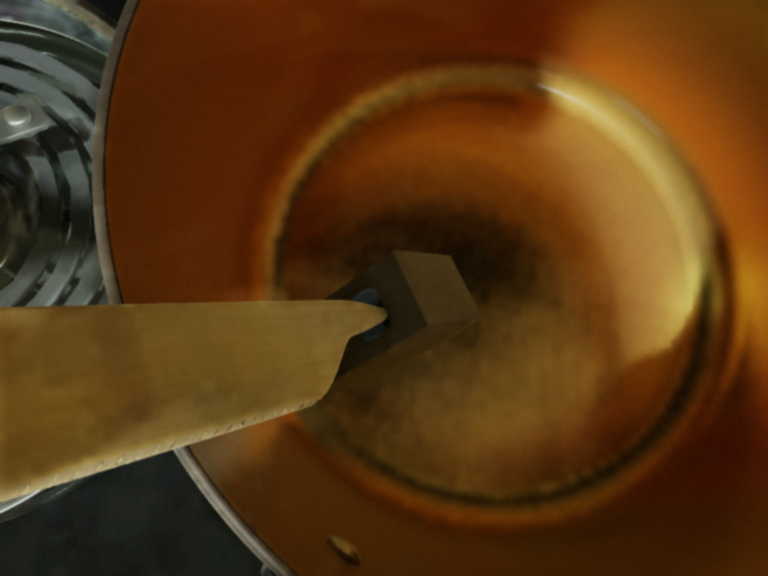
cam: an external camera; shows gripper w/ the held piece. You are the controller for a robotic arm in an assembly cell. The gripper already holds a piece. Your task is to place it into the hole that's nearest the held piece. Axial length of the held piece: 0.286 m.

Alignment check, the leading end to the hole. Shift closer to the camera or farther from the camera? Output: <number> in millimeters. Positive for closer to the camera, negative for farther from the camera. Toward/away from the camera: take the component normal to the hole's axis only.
-5.0
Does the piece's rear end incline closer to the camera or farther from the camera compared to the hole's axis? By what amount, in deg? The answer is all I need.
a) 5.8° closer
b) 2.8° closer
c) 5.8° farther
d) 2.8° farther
a
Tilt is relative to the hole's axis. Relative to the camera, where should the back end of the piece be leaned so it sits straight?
Away from the camera
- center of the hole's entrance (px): (368, 314)
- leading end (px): (380, 316)
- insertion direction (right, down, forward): [0.56, -0.01, 0.83]
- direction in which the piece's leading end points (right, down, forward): [0.48, 0.00, 0.88]
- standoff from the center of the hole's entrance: 1.4 mm
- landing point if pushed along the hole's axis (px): (382, 315)
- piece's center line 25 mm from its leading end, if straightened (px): (320, 321)
